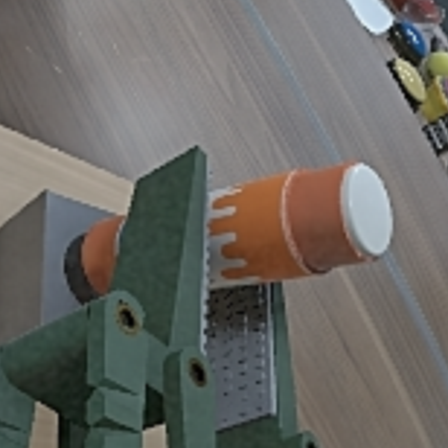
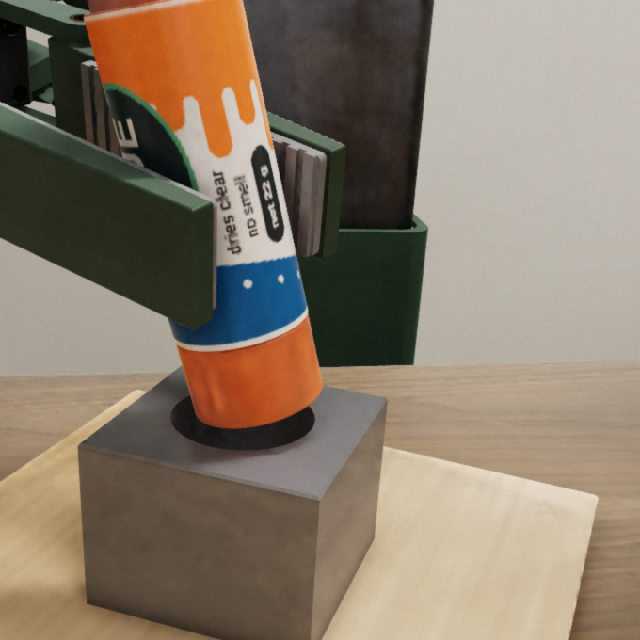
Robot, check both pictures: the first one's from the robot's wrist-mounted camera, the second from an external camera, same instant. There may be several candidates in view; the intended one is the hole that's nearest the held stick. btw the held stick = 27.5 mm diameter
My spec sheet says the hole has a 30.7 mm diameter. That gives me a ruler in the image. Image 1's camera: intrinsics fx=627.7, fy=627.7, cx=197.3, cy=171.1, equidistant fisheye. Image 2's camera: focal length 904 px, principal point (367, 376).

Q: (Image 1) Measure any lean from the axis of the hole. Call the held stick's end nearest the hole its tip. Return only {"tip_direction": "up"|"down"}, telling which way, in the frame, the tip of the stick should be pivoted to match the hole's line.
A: {"tip_direction": "down"}
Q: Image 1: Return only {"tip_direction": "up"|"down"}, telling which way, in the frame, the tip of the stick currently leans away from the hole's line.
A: {"tip_direction": "up"}
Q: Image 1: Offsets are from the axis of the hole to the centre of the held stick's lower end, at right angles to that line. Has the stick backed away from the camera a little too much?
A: Yes
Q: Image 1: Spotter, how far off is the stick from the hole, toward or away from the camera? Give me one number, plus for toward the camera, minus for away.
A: -3.0 mm
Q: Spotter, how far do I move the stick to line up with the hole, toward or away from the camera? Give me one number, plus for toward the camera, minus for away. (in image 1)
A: +3.0 mm
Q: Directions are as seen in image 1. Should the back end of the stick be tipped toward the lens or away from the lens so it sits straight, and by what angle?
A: Away from the lens, 4°
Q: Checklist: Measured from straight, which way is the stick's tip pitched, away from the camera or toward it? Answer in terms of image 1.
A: The tip is pitched 4° away from the camera.
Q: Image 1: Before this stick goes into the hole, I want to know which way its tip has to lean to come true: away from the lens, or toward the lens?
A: Toward the lens
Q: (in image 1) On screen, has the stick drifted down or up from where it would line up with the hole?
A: Up
